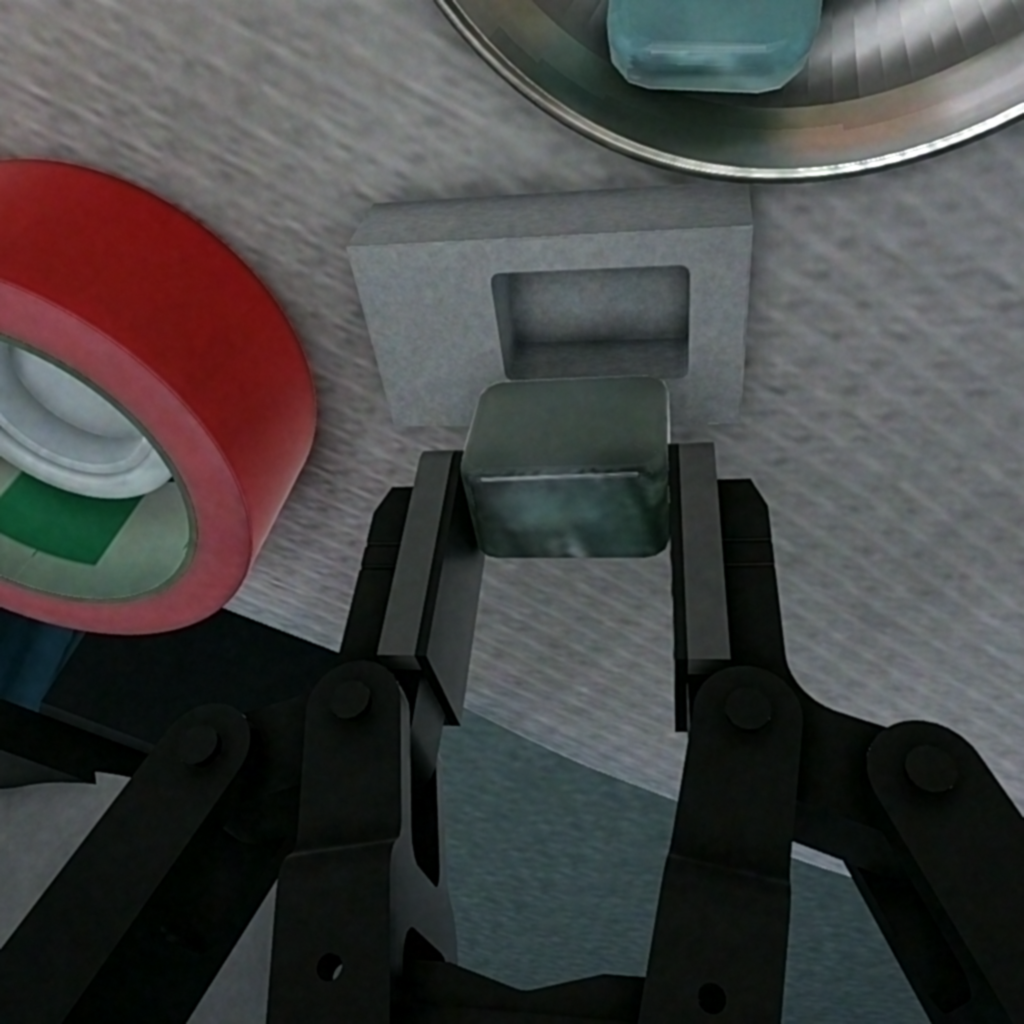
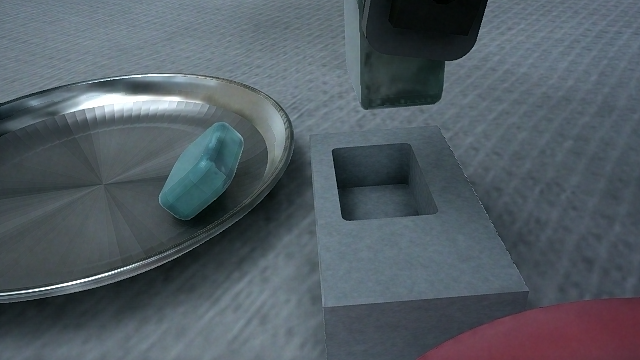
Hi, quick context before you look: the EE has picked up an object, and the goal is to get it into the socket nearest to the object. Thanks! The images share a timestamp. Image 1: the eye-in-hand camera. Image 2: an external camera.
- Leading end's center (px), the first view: (578, 419)

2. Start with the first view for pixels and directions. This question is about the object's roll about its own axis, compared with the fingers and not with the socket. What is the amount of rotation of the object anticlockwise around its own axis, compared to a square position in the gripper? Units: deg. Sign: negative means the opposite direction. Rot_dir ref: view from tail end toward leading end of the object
1
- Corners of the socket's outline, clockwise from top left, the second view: (331, 148), (409, 142), (440, 214), (342, 221)
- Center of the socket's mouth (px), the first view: (591, 327)
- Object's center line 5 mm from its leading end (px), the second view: (390, 67)

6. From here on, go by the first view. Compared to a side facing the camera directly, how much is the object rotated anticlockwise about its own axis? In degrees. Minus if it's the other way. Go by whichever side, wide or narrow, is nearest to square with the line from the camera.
12
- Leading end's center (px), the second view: (389, 87)
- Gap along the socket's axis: 26.6 mm

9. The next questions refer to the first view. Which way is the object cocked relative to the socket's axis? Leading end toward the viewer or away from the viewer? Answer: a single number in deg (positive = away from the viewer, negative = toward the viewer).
0
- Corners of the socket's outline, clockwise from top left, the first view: (489, 273), (690, 264), (688, 378), (505, 381)

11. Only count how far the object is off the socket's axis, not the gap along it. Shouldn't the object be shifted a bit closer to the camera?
Yes

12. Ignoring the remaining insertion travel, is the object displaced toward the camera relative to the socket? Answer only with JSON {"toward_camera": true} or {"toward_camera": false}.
{"toward_camera": false}
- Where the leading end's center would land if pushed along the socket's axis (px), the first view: (591, 337)
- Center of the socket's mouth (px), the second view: (379, 177)
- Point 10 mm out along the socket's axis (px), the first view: (586, 355)
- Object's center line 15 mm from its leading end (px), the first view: (570, 475)
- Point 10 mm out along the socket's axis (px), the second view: (380, 146)
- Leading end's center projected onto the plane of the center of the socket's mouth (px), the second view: (387, 177)
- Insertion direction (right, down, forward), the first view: [0.15, -0.68, 0.72]
